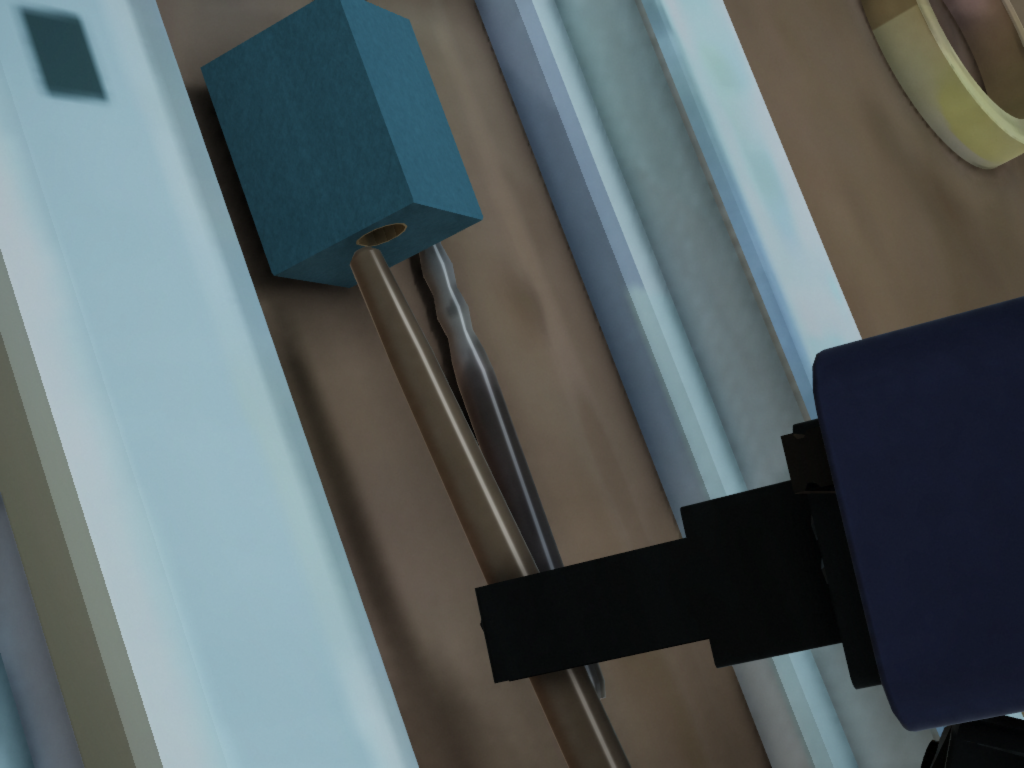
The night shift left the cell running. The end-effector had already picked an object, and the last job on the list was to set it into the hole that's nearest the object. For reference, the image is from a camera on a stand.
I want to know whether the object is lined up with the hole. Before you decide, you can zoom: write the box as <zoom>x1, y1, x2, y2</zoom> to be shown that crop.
<zoom>200, 140, 450, 390</zoom>
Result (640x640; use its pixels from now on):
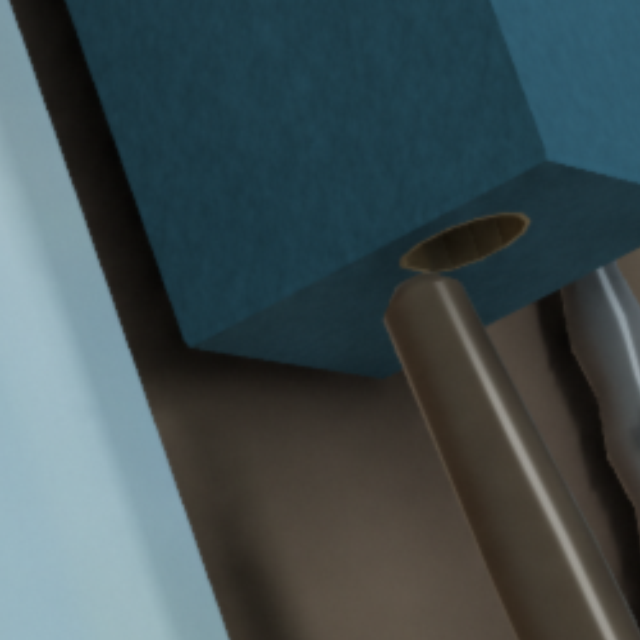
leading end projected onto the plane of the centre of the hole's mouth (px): [394, 229]
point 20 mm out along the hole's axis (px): [560, 505]
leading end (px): [413, 282]
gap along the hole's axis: 4.0 mm
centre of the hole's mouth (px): [465, 244]
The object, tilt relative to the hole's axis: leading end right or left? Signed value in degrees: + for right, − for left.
-5
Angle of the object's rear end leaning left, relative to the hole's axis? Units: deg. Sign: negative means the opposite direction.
-5
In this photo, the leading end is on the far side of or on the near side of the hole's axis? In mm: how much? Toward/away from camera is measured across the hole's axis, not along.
near side, 8.7 mm
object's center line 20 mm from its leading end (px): [532, 541]
